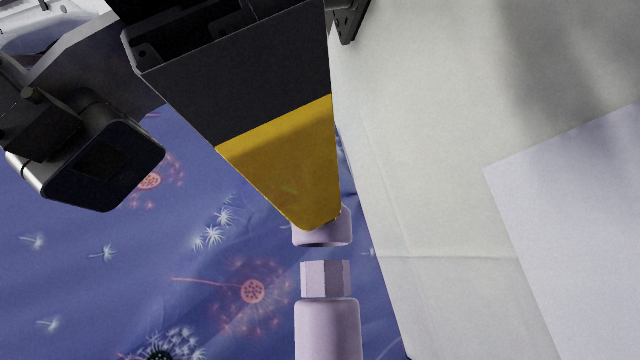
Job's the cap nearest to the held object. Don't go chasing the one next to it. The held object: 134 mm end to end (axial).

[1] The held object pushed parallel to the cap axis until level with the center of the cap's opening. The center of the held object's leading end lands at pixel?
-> (323,244)

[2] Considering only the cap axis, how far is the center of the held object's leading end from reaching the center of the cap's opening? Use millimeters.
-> 5.9 mm

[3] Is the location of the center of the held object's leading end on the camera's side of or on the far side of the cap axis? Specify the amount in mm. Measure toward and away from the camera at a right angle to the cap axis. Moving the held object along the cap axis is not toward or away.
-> Unclear from this view: probably between 15.0 mm to the camera's side and 3.0 mm to the far side. I'd look again from closer, or from another side.

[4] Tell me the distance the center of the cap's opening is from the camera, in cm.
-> 12.1 cm

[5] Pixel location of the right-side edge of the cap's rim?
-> (348,243)

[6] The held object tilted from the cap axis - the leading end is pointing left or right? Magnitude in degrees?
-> 0 degrees

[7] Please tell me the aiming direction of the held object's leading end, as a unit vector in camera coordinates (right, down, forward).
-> [-0.04, -0.96, 0.29]

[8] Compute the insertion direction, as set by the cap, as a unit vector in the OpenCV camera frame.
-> [-0.04, -0.96, 0.27]

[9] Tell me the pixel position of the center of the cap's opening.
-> (322,244)

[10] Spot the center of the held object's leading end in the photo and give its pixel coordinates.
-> (324,261)

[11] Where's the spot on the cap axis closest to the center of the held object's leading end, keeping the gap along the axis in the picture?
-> (323,261)
